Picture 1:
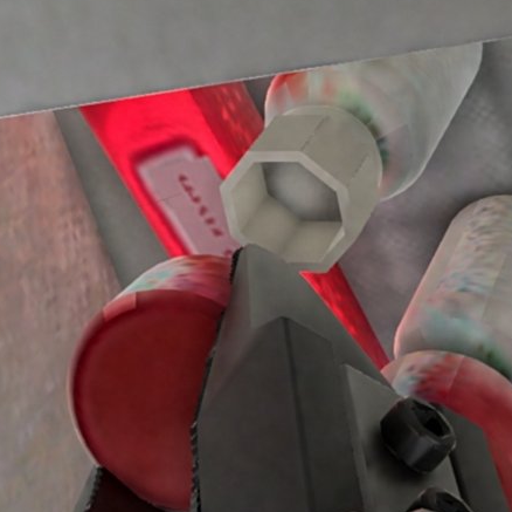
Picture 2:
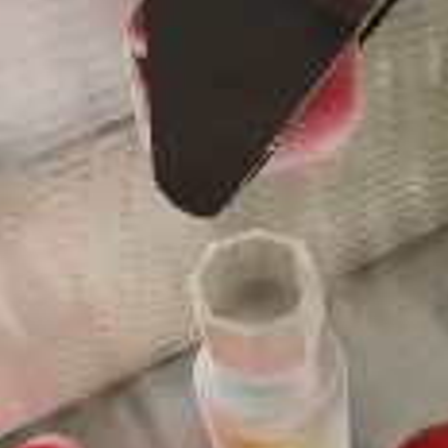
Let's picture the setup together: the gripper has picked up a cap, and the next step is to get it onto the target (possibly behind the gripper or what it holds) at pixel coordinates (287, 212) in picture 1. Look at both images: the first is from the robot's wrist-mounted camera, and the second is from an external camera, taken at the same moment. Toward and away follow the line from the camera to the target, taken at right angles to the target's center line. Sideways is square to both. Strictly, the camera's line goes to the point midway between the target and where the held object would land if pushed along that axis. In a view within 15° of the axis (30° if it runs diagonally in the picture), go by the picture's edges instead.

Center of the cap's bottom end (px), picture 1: [213, 358]
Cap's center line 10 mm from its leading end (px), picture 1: [182, 396]
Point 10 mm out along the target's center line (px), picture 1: [258, 255]
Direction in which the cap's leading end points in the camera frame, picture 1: [0.32, -0.15, 0.93]
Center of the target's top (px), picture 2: [253, 279]
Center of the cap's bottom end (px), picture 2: [247, 123]
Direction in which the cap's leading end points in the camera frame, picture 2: [0.11, 0.84, 0.54]
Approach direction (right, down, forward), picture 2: [0.17, 0.65, 0.74]
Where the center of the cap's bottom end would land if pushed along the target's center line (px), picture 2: [269, 281]
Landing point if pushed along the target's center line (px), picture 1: [303, 221]
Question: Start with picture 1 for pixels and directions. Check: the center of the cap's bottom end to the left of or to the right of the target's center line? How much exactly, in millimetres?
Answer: Right, 2.2 mm
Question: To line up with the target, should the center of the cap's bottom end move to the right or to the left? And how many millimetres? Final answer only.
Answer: Left, 2.2 mm
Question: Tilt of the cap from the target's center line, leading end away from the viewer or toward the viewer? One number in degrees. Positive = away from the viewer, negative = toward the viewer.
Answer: 16
